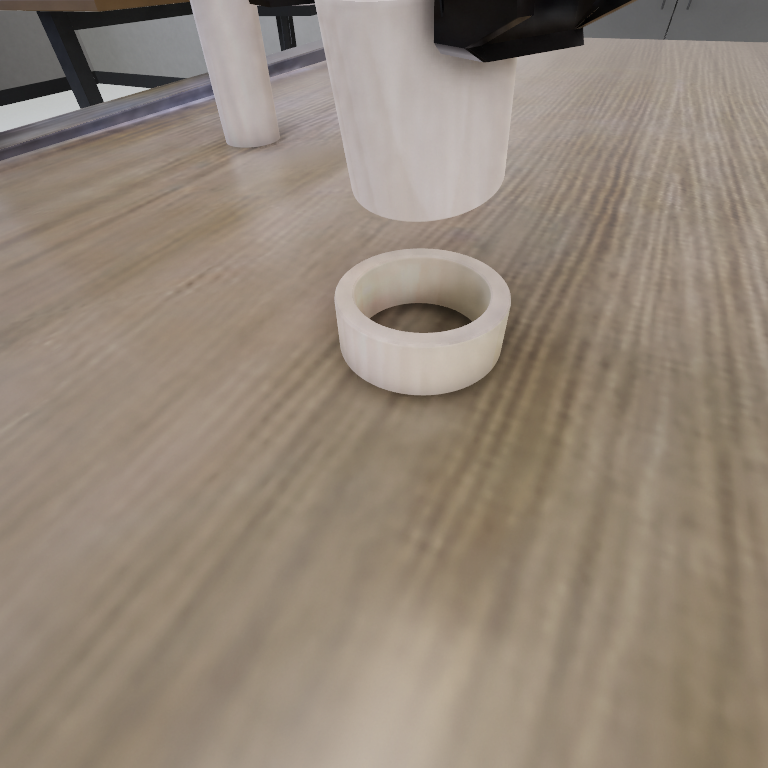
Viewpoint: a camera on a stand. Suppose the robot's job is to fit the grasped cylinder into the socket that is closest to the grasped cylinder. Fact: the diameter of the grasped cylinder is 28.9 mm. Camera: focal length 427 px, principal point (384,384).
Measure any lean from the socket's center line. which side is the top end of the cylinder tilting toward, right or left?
left
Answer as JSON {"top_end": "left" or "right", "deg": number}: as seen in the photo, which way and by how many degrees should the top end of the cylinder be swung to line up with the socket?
{"top_end": "right", "deg": 5}
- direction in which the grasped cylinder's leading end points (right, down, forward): [0.12, 0.57, 0.82]
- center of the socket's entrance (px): (421,289)
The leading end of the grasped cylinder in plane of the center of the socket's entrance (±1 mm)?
no
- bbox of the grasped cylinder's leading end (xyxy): [352, 137, 504, 222]
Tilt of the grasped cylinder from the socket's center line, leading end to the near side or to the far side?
far side
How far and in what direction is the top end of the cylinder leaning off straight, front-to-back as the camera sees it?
11° toward the camera
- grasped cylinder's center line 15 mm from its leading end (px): (422,87)
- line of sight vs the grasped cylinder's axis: 60 deg
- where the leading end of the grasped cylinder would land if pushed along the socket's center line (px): (421,290)
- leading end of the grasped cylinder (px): (426,176)
